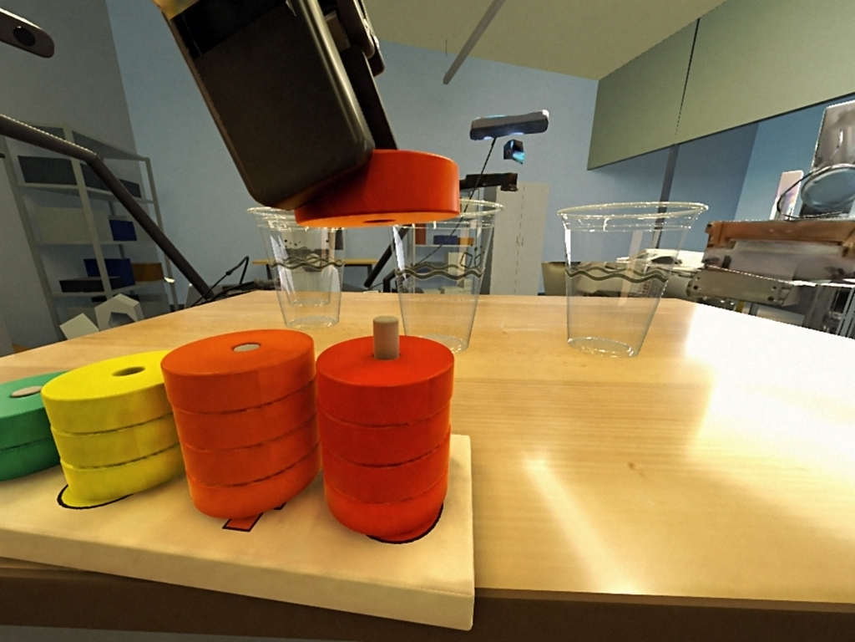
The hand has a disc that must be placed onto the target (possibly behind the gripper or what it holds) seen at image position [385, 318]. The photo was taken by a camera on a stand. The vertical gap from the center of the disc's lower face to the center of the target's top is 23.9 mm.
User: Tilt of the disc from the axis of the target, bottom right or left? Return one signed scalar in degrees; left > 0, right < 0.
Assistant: -4.5
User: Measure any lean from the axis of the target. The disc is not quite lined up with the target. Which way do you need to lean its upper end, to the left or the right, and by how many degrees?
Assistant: To the right, 4.5°
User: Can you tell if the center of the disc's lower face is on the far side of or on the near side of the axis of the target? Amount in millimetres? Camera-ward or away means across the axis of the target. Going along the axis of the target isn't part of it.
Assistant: Near side, 2.6 mm
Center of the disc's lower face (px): (381, 221)
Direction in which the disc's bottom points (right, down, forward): [0.06, 0.97, 0.25]
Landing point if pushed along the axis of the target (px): (383, 320)
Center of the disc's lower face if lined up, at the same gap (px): (383, 222)
